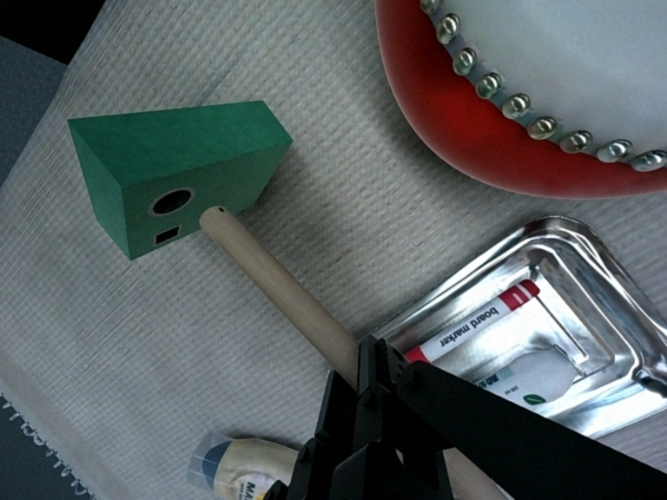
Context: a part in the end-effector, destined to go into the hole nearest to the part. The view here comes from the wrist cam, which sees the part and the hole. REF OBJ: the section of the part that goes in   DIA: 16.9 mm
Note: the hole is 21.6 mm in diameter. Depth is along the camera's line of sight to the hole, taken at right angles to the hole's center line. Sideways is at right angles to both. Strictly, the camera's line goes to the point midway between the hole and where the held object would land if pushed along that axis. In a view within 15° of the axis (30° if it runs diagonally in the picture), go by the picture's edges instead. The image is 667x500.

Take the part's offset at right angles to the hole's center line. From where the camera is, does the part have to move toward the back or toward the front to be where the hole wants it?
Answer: back

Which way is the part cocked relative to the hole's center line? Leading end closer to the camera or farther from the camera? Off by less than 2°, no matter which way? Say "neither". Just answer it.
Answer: farther

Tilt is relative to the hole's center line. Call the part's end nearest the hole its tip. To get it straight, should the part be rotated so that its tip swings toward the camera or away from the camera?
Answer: Toward the camera

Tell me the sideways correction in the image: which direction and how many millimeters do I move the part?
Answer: Left, 11.8 mm

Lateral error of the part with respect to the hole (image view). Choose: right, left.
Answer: Right

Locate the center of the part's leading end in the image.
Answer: (211, 215)

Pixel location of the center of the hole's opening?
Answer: (172, 202)

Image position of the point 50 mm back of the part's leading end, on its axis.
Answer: (271, 277)

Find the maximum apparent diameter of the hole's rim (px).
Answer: 41 px

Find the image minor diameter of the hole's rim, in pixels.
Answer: 17 px

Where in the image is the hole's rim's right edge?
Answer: (190, 192)

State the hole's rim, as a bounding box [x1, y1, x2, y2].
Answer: [153, 190, 190, 213]

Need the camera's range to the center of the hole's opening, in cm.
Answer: 17.3 cm

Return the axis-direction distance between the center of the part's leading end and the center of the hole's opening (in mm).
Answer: 20.6 mm

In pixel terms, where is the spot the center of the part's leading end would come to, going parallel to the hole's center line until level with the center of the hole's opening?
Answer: (188, 186)

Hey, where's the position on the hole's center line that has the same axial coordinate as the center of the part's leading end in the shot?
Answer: (195, 230)

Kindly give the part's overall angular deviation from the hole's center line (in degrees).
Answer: 15°
